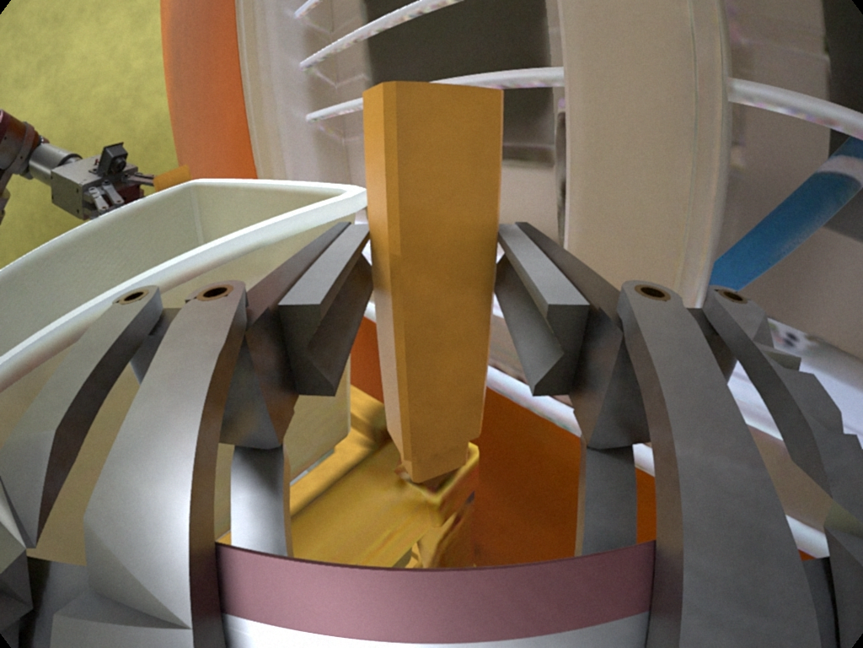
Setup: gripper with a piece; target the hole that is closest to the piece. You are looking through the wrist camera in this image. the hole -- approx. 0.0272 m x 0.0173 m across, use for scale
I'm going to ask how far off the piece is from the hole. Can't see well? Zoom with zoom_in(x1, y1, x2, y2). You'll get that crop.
zoom_in(220, 250, 580, 610)
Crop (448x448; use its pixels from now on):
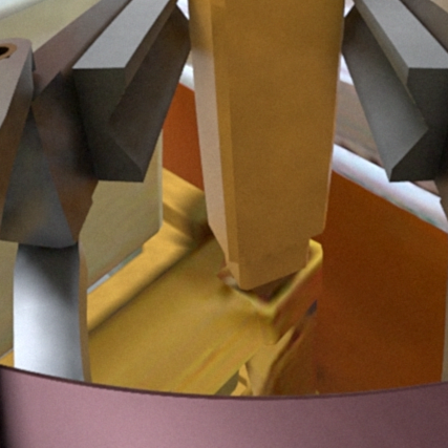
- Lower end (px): [266, 263]
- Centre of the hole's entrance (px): [269, 262]
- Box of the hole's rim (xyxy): [227, 231, 310, 298]
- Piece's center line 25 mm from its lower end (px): [266, 213]
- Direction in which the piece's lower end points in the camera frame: [0.01, 0.87, 0.49]
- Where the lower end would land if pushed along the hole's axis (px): [268, 273]
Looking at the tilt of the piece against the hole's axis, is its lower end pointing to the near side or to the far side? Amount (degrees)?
0.6° to the near side
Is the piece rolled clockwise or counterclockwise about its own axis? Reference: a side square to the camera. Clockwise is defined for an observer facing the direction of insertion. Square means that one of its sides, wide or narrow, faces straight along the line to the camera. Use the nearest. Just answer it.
Counterclockwise
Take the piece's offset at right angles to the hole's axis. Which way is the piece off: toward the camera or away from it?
Toward the camera, 5.0 mm.
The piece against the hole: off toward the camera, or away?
toward the camera
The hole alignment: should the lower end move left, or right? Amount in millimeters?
1.0 mm right
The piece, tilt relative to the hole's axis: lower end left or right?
Left
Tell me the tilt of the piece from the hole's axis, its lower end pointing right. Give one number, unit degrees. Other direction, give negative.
-4.6
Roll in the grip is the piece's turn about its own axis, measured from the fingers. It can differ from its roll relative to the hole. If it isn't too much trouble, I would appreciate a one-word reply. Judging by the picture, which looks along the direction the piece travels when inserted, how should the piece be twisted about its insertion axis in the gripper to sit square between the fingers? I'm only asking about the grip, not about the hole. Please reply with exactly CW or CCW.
CW
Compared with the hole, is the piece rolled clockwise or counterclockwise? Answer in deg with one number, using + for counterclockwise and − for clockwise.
-24.7
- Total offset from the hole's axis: 5.1 mm
